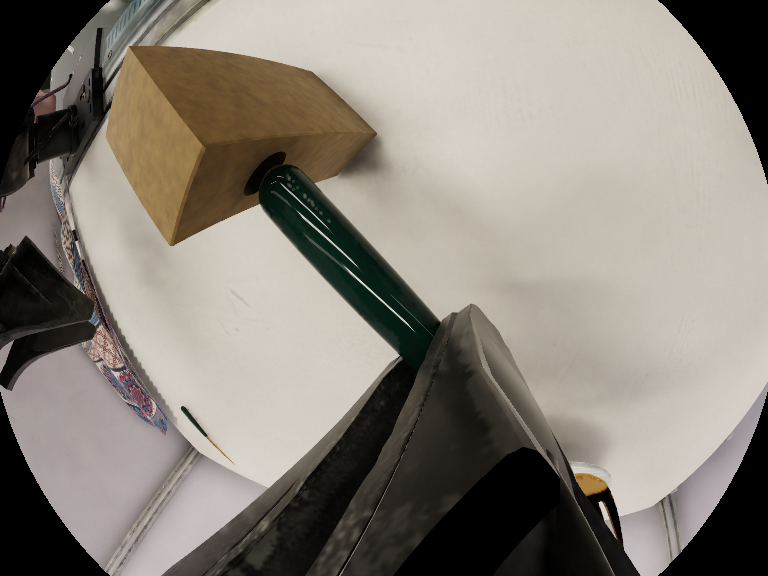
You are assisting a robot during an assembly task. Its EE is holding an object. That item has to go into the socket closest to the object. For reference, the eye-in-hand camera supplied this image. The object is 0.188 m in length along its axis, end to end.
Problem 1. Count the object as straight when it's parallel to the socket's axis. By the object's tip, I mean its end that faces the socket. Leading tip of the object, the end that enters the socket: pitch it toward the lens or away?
Toward the lens
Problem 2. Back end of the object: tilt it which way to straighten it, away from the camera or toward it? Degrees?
Away from the camera, 12.1°
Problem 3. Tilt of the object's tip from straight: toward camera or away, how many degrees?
Away, 12.1°
